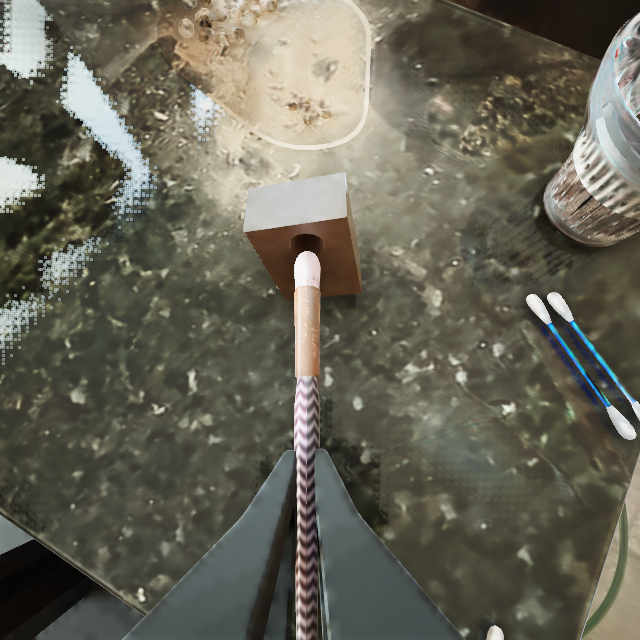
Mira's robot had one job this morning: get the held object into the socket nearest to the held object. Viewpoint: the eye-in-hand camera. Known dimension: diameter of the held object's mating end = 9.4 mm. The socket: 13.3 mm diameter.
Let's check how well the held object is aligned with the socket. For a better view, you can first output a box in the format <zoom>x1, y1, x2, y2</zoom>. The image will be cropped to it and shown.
<zoom>260, 180, 420, 340</zoom>
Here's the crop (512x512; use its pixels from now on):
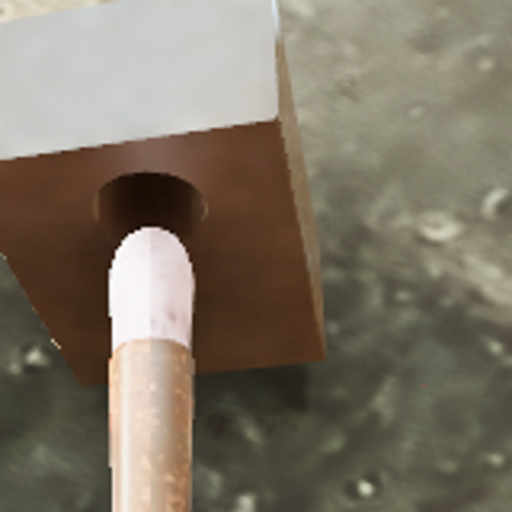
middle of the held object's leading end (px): [151, 231]
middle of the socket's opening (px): [149, 210]
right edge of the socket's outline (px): [207, 212]
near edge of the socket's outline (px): [150, 171]
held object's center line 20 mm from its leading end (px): [151, 391]
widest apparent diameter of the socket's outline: 115 px
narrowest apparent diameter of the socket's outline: 73 px
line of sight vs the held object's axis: 59°
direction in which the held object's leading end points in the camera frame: [-0.01, -0.94, 0.34]
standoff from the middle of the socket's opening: 0.0029 m
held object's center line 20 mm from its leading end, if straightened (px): [149, 381]
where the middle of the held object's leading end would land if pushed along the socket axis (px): [152, 211]
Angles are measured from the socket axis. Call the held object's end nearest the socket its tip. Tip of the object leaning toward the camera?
Yes
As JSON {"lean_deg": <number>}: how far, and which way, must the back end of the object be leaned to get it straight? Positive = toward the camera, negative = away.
{"lean_deg": 7}
